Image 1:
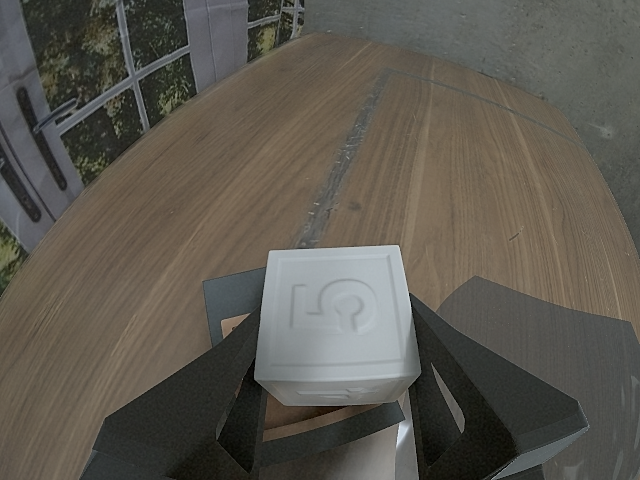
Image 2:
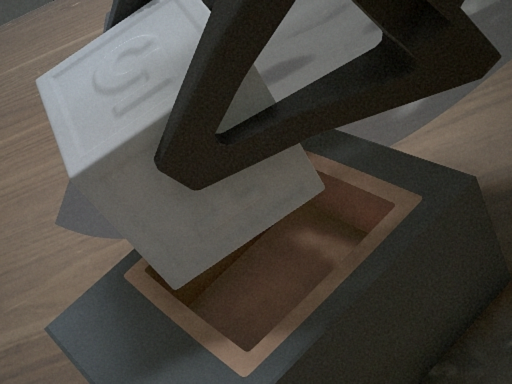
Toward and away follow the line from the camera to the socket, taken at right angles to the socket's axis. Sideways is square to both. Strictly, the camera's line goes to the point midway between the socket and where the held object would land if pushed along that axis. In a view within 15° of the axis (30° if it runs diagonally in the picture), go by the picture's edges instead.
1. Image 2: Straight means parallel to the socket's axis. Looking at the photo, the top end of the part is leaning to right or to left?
left
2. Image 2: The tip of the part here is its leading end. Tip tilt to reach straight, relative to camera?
8° toward the camera.
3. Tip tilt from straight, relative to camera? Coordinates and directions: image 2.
8° away from the camera.
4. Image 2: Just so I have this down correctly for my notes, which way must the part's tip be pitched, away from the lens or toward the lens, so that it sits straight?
Toward
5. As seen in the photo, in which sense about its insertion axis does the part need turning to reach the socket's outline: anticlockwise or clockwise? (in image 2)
anticlockwise
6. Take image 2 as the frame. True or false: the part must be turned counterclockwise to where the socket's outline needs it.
True
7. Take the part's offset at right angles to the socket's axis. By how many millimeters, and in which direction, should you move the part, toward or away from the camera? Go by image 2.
19.6 mm toward the camera
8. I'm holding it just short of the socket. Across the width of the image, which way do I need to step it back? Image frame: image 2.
To the right.
